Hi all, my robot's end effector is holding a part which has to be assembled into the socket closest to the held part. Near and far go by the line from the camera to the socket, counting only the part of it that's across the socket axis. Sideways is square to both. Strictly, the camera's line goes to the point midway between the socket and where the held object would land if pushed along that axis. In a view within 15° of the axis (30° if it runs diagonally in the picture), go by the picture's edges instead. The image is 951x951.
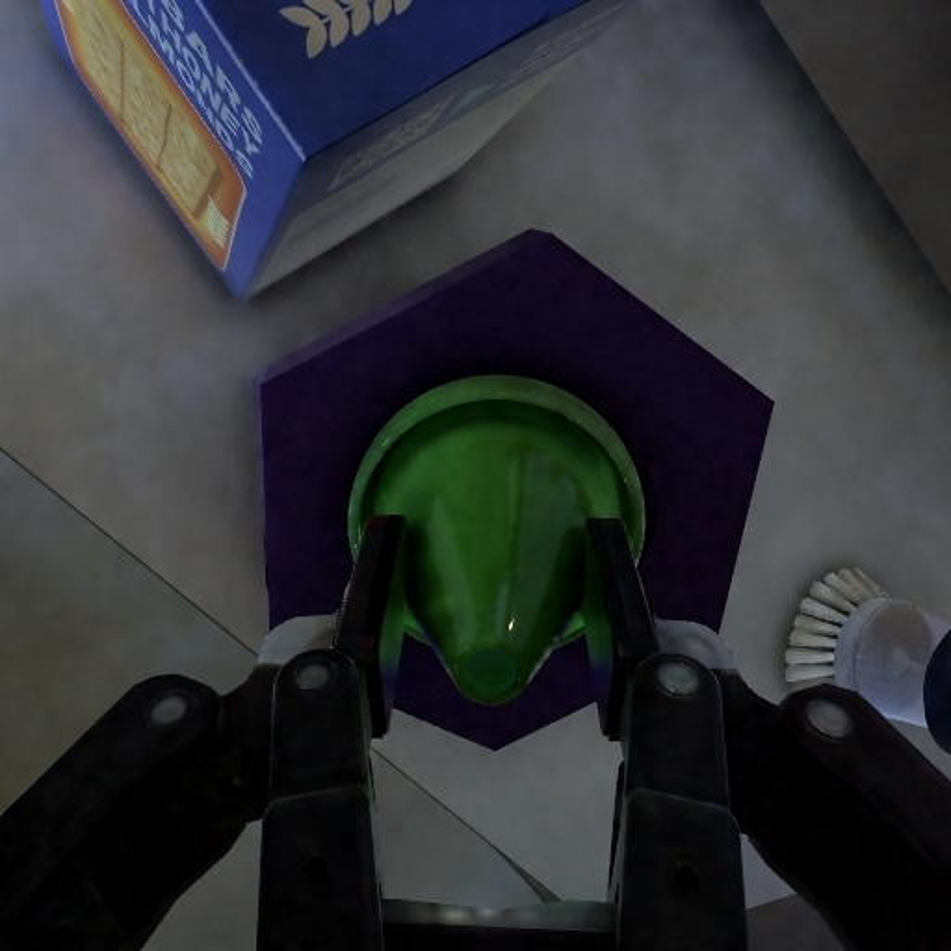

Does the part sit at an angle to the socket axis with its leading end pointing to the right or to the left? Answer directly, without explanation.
right
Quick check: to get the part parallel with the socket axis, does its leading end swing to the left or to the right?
left
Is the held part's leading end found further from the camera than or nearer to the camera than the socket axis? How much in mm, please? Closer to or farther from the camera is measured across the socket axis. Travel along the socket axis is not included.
nearer, 12 mm
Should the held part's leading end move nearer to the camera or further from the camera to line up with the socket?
further
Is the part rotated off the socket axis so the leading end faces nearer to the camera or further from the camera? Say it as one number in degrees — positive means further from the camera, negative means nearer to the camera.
9
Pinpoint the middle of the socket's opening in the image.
(519, 531)
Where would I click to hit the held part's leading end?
(496, 515)
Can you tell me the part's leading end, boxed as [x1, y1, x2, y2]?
[355, 374, 640, 639]
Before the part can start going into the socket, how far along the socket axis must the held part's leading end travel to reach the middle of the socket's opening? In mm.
9 mm
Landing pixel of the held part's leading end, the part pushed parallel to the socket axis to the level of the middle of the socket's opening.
(489, 500)
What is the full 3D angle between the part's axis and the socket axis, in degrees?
12°
